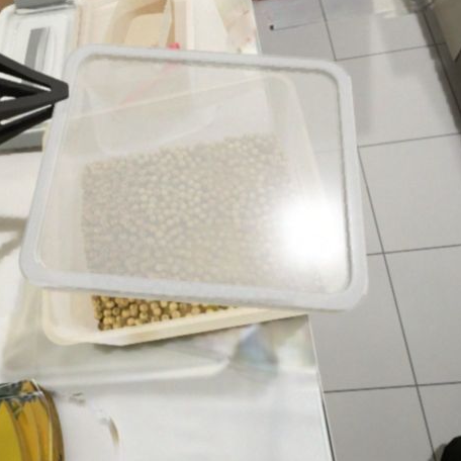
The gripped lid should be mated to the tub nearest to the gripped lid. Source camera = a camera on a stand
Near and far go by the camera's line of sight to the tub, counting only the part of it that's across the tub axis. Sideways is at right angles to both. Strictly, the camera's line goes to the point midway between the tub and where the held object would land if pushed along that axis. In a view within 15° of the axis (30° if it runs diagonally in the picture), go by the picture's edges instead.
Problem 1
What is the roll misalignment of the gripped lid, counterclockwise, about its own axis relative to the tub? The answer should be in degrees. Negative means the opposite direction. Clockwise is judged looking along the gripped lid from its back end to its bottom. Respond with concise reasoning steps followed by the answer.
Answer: Across its bottom, its midline runs from [49, 156] to [352, 179]
Matched to the tub, that would run from [46, 187] to [346, 149]
So it's rolled about 13° clockwise
Answer: -13

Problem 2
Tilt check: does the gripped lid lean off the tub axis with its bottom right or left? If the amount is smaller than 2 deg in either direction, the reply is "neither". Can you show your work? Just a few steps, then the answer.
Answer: Bottom at [199, 167]
10 mm back along its center line: [200, 162]
If it were straight, that would be at [197, 163]
The difference has a component of 2.1 px right
At about 1.19 px/mm, that's 2.1 / 1.19 = 1.8 mm
Its back end leans asin(1.8 / 10) = 10° that way, so its bottom points left
Answer: Left

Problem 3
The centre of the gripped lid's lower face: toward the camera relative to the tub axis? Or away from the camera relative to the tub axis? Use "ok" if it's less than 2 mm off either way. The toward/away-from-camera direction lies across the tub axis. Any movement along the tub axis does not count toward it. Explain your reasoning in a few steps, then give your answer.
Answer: Bottom at [199, 167], tub at [176, 195]
Gap along the axis ≈ 28.7 mm
Pushed straight on, it lands at [204, 179]
Its miss has a component of 0.9 px away from the camera
Scale that way ≈ 1.02 px/mm
Offset = 0.9 / 1.02 = 0.9 mm
Answer: ok

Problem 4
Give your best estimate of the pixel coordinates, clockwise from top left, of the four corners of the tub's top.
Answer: [42, 121], [289, 66], [355, 295], [41, 349]

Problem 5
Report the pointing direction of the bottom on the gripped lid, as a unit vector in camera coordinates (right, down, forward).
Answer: [-0.01, 0.45, 0.89]

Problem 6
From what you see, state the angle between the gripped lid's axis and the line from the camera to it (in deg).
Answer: 24 deg

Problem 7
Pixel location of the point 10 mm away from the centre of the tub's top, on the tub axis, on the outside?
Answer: [174, 191]

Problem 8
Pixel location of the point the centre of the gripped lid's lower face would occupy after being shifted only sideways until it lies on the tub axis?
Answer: [169, 184]
